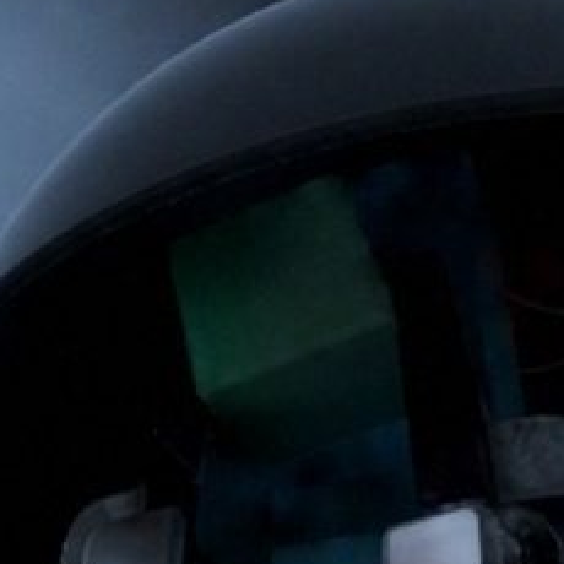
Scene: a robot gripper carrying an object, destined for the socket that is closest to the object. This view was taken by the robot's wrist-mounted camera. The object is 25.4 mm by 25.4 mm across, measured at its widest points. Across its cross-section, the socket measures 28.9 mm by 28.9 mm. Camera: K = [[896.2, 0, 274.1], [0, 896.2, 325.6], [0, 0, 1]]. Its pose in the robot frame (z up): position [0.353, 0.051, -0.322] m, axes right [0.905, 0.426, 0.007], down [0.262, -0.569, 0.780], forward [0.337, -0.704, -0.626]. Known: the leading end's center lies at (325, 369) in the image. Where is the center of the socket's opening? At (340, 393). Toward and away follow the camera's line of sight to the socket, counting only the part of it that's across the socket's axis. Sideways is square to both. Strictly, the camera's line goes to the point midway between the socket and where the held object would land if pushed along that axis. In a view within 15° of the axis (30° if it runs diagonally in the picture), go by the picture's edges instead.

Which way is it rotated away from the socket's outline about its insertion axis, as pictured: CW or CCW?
CCW

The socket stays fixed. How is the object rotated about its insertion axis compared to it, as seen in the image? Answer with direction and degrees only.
counterclockwise 14 degrees

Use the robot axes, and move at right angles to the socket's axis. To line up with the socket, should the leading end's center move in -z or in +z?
+z

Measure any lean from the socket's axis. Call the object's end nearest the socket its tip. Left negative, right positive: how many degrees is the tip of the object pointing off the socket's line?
-4°

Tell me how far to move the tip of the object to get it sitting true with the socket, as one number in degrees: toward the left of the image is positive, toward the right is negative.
-4°

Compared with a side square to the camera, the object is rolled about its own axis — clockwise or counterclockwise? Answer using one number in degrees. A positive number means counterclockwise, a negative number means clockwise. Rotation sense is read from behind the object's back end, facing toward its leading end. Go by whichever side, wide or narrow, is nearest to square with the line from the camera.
-11

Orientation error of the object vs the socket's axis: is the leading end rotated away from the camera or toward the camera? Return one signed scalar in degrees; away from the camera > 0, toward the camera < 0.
9

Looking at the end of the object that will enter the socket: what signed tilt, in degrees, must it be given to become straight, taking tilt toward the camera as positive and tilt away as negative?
9°

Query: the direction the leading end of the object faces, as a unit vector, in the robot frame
[0.69, -0.71, -0.11]

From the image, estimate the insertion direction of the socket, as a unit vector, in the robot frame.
[0.79, -0.62, 0.00]

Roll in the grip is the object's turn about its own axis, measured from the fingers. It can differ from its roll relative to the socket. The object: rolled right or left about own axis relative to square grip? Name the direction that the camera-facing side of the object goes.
Right

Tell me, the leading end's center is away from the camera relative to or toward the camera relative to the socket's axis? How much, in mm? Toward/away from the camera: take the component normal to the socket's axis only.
Away, 2 mm
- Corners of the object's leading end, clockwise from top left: (230, 333), (380, 272), (435, 410), (266, 474)
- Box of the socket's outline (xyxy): [249, 294, 439, 497]
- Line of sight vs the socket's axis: 40 deg
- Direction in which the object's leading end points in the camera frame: [0.32, 0.50, 0.80]
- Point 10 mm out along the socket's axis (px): (312, 358)
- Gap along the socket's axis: 5 mm
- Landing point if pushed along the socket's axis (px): (338, 385)
